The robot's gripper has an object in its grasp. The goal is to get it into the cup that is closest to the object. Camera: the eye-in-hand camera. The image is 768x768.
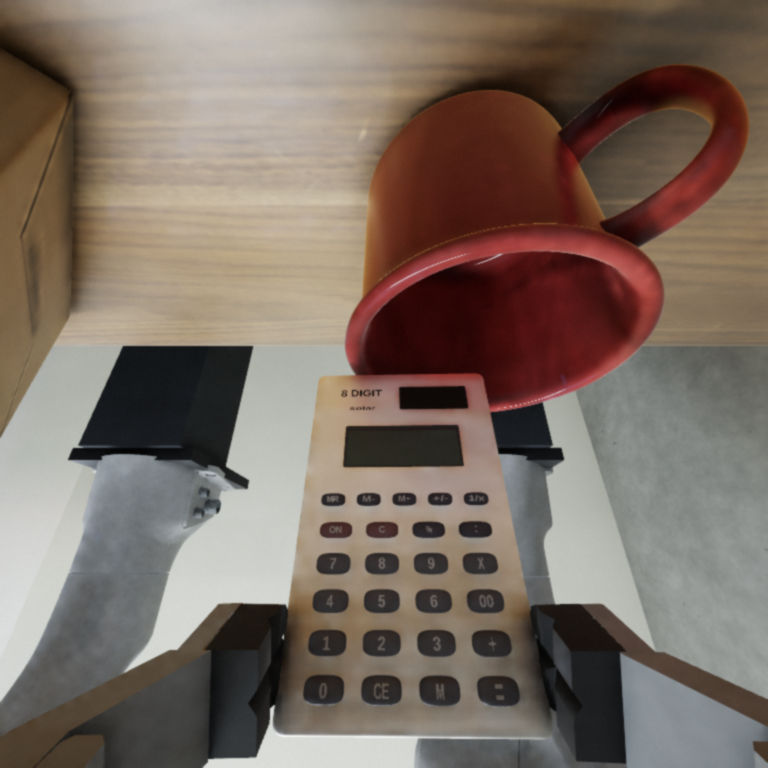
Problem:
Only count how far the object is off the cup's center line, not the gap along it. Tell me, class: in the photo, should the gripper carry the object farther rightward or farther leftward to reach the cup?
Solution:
It should carry it farther rightward.
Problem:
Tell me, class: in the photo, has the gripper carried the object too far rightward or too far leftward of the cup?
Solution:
It has carried it too far leftward.
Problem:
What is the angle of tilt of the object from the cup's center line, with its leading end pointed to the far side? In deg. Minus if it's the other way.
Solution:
6
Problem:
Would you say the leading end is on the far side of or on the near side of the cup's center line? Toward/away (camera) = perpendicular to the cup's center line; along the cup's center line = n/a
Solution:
far side
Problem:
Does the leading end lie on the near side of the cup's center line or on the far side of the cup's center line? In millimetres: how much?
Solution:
far side, 6 mm
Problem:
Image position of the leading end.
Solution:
[401, 377]
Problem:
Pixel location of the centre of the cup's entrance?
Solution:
[488, 359]
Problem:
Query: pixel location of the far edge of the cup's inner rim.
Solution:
[481, 410]
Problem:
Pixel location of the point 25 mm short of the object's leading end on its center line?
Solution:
[402, 444]
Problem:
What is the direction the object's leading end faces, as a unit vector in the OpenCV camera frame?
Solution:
[0.02, -0.82, 0.57]
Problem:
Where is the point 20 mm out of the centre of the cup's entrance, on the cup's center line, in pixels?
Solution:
[498, 417]
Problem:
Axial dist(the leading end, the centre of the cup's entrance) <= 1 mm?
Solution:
yes
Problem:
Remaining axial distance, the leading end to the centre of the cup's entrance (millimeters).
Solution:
1 mm
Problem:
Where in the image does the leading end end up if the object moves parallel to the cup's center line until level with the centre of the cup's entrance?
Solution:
[401, 376]
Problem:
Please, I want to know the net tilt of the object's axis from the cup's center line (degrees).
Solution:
6 degrees
